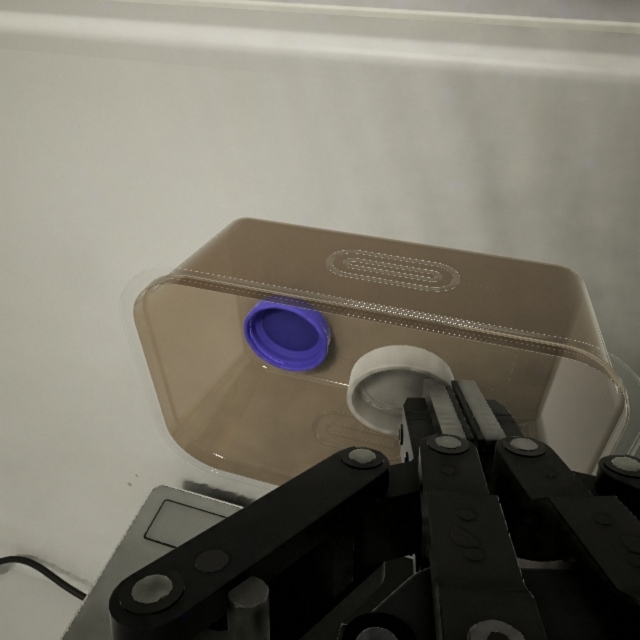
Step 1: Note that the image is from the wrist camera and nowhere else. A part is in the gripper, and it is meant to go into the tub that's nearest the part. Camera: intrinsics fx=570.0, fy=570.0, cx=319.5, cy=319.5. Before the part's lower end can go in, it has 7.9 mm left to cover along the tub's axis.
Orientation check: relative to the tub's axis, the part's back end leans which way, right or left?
right
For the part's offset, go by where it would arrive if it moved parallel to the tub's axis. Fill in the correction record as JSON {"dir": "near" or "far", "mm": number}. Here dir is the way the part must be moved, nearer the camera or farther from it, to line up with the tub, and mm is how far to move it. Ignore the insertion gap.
{"dir": "far", "mm": 40.0}
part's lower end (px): (401, 380)
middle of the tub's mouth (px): (351, 428)
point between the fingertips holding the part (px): (446, 413)
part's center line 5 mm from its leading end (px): (400, 393)
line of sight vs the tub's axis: 53°
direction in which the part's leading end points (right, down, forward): [0.14, -0.67, 0.73]
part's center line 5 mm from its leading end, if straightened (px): (398, 392)
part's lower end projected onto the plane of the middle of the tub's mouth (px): (406, 362)
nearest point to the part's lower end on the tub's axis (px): (345, 445)
